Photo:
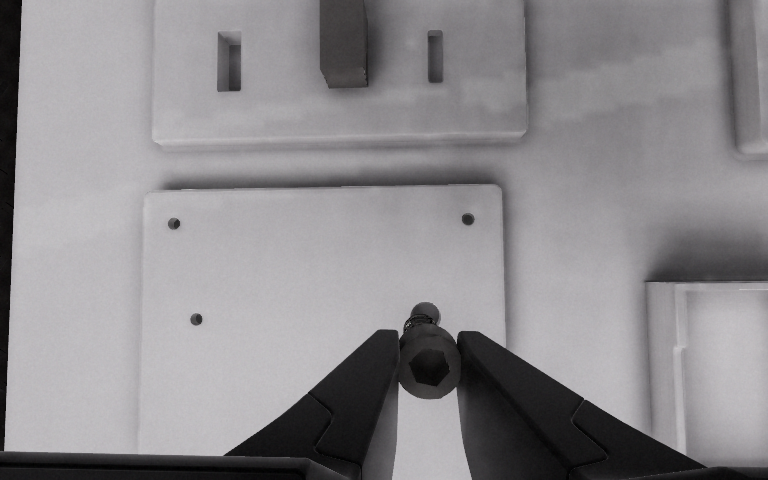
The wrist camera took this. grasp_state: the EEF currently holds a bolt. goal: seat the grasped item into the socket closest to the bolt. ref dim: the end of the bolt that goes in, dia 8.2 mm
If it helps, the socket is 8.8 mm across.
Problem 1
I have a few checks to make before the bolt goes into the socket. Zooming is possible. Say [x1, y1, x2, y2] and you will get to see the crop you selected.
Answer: [360, 280, 470, 390]
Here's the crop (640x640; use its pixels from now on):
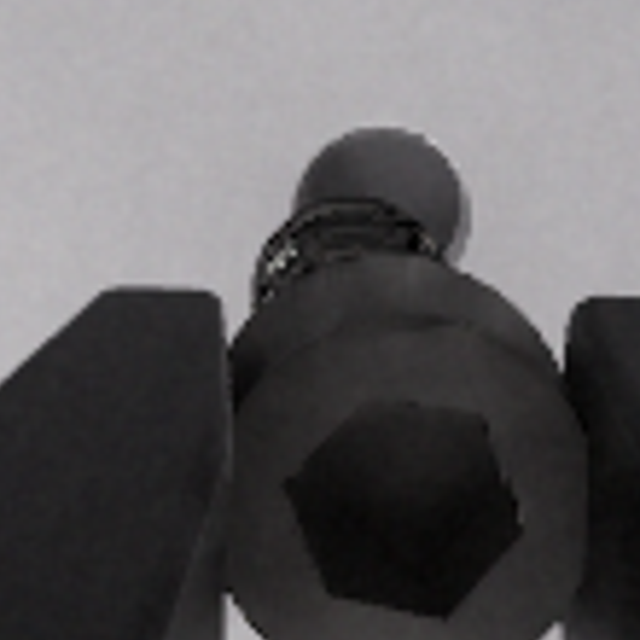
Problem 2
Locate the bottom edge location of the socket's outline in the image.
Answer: (382, 303)
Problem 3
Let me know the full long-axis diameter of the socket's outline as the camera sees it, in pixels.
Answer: 177
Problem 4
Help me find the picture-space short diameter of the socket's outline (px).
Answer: 173
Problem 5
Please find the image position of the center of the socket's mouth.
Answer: (382, 214)
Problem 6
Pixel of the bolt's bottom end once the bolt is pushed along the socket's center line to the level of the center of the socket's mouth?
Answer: (343, 231)
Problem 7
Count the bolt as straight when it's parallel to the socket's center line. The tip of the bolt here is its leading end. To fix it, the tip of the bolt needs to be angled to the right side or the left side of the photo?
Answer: It needs to be angled to the right side.
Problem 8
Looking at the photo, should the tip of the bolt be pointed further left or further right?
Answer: It should be pointed further right.
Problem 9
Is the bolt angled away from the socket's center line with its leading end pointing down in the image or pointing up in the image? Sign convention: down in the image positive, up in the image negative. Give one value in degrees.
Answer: -8
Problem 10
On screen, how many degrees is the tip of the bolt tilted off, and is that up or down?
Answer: 8°, up
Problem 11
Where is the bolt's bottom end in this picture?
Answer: (349, 290)
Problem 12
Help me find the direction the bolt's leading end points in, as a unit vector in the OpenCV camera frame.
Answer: [0.00, -0.08, 1.00]
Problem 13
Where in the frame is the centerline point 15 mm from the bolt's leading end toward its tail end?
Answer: (375, 392)
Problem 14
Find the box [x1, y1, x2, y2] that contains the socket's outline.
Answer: [296, 126, 470, 301]
